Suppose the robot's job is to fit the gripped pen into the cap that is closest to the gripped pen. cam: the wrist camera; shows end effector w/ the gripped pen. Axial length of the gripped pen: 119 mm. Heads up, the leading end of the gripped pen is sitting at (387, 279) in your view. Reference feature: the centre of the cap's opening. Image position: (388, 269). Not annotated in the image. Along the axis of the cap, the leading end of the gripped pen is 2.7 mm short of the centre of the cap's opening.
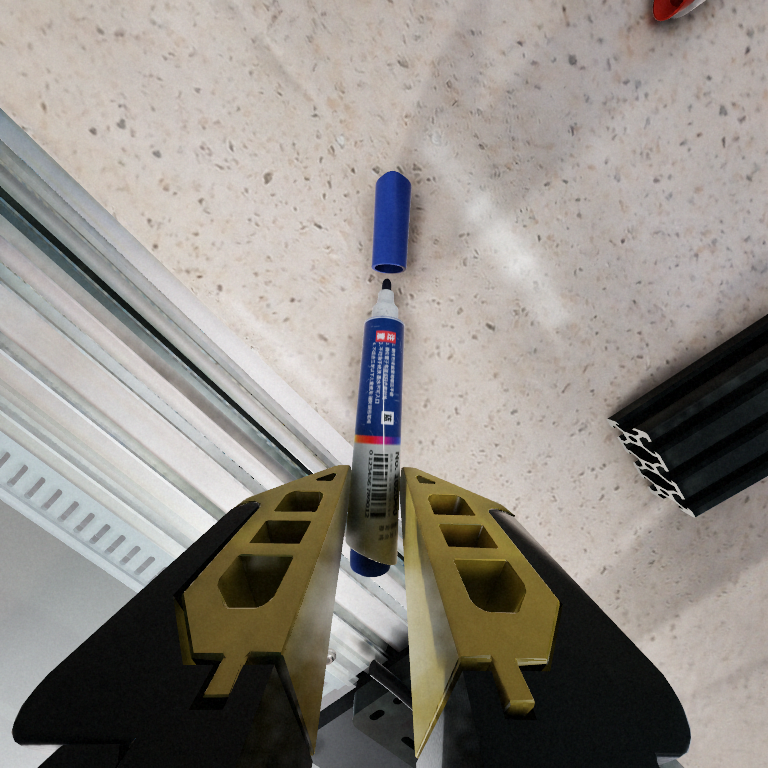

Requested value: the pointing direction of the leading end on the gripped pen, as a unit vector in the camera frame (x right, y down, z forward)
[0.05, -0.98, 0.20]
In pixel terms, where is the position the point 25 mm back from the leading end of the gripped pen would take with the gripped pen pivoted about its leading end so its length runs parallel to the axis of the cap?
(384, 333)
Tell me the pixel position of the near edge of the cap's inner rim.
(389, 264)
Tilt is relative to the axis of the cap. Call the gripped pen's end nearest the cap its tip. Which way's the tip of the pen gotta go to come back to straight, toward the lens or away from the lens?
Toward
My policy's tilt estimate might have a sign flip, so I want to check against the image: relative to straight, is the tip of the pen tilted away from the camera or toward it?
The tip is tilted away from the camera.
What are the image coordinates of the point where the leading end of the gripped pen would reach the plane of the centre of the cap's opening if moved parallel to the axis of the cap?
(387, 273)
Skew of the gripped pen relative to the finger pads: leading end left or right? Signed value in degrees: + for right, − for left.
+1
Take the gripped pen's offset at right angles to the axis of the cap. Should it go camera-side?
Yes.
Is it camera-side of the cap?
No.
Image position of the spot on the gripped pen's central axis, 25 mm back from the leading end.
(384, 327)
